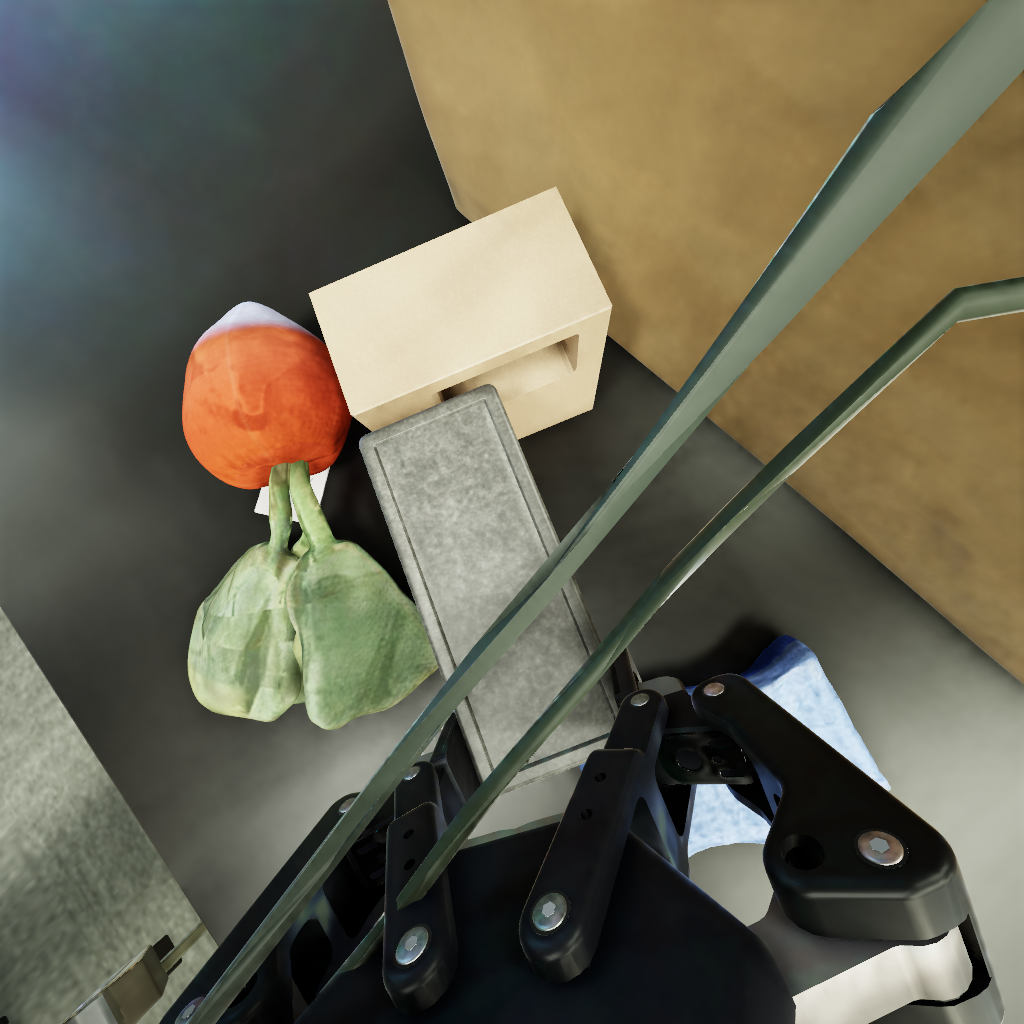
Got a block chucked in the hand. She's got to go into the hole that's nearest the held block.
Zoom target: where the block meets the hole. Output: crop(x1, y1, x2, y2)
crop(80, 260, 710, 890)
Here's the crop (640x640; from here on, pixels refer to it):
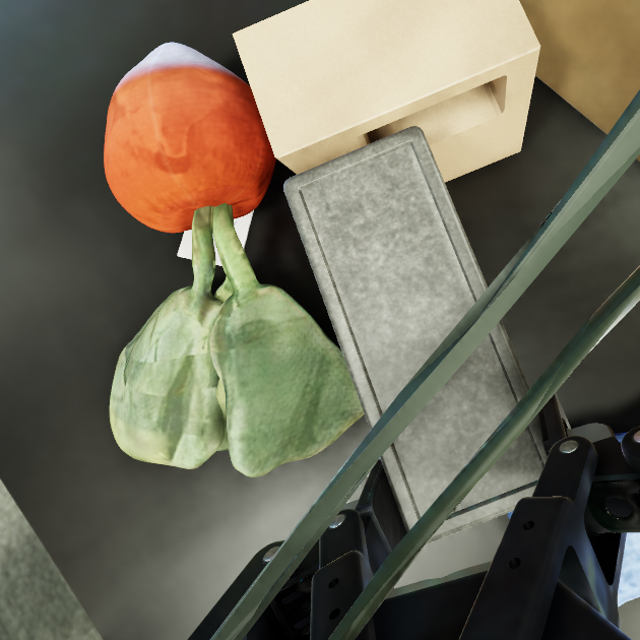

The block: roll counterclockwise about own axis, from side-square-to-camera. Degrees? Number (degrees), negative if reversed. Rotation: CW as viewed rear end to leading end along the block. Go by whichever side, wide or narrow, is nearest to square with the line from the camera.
7

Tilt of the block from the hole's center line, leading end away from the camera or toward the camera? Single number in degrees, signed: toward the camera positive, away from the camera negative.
2

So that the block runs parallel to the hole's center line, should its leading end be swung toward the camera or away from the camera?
Away

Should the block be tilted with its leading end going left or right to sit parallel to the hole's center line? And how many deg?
0 degrees

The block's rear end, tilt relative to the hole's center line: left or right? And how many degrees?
0 degrees

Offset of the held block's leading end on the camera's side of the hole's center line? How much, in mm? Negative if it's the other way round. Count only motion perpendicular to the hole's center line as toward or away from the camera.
-3.3

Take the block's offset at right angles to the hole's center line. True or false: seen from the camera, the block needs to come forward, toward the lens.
True

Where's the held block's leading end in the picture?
[359, 163]

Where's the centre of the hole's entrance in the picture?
[436, 124]

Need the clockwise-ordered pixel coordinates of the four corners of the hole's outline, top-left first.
[356, 137], [507, 73], [504, 114], [376, 166]

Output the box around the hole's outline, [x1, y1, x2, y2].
[356, 73, 507, 166]

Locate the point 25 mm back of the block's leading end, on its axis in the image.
[382, 223]

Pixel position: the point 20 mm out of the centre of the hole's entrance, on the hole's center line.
[456, 172]

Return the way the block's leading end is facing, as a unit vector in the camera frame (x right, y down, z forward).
[-0.37, -0.92, 0.14]

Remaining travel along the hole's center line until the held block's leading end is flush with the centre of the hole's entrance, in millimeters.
1.6 mm

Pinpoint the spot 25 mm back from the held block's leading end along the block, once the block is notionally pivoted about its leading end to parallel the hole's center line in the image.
[381, 223]

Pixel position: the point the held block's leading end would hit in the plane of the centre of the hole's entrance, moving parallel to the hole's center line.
[357, 159]
